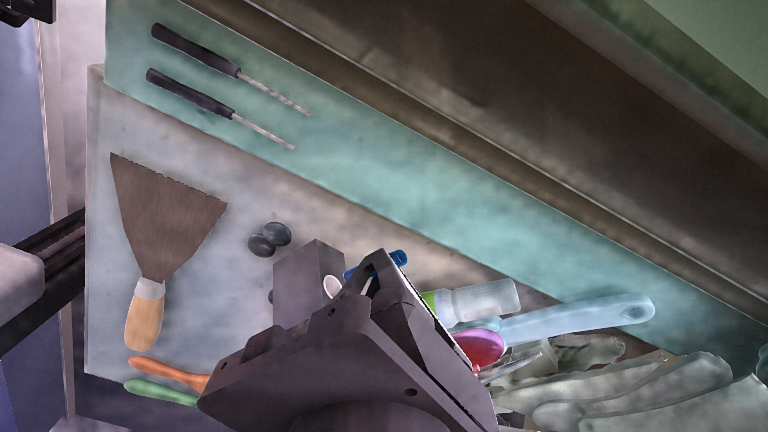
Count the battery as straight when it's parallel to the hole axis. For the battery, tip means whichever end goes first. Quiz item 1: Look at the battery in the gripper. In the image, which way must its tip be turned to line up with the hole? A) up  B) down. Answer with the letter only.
B
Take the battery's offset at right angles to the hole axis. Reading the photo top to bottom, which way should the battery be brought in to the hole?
Toward the bottom
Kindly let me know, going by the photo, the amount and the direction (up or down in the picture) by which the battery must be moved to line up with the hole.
Down, 1 mm
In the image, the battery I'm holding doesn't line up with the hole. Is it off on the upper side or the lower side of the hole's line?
upper
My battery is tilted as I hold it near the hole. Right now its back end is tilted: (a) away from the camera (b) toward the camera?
b
